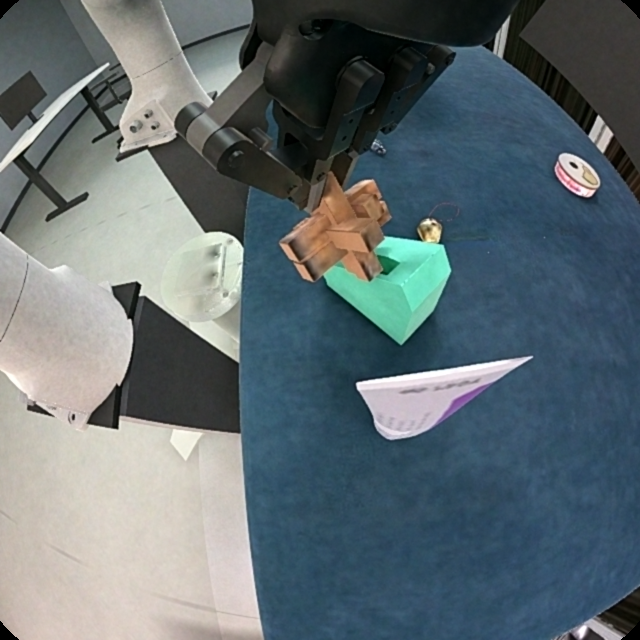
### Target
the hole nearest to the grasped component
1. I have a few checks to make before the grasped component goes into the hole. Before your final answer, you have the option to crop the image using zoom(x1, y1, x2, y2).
zoom(280, 150, 450, 320)
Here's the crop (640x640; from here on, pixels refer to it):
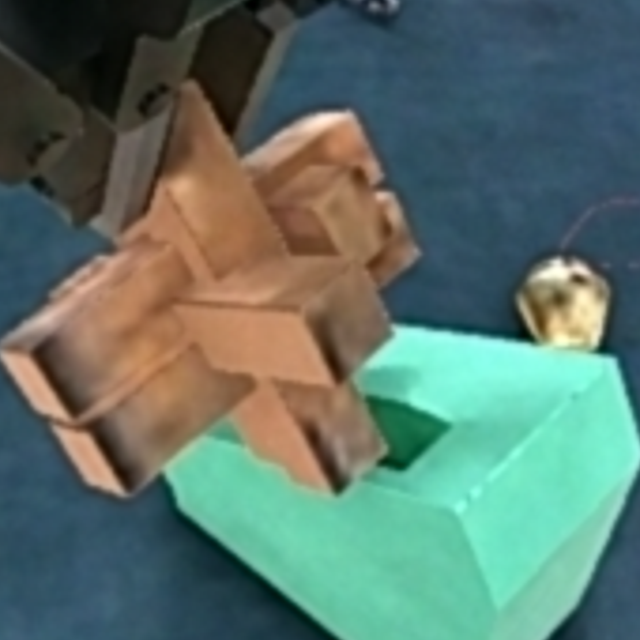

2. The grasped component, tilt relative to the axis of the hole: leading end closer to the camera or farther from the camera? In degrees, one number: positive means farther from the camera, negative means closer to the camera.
1
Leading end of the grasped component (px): (319, 456)
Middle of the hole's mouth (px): (380, 429)
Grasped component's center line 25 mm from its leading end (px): (261, 344)
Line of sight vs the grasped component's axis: 60°
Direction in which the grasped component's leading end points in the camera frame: [0.47, 0.69, 0.55]

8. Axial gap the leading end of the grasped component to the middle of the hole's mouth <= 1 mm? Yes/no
Yes
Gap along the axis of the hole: 0.3 mm
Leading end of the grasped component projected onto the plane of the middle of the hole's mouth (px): (320, 457)
